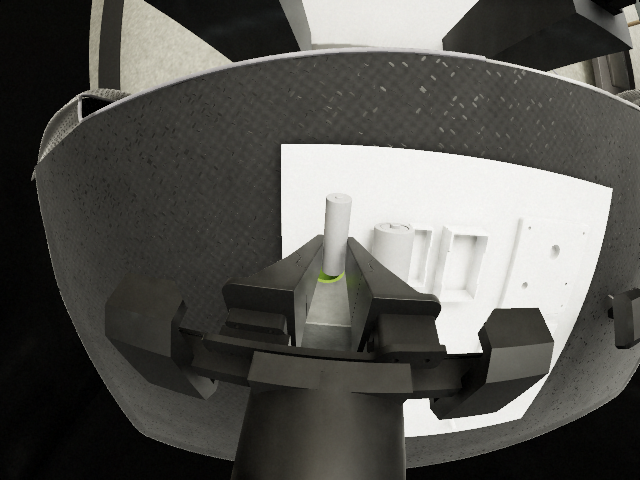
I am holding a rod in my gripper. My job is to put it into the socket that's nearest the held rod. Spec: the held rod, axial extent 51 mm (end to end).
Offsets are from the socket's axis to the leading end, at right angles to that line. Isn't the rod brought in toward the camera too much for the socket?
Yes

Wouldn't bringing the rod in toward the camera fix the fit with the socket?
No

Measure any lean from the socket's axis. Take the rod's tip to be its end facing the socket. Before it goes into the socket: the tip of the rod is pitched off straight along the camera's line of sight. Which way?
Toward the lens

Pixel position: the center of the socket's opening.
[326, 270]

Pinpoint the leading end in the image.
[332, 269]

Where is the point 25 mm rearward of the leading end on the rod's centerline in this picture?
[335, 236]

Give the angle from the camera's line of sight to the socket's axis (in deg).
47

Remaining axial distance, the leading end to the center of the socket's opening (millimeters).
10.0 mm

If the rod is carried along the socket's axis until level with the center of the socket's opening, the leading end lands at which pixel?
[332, 280]
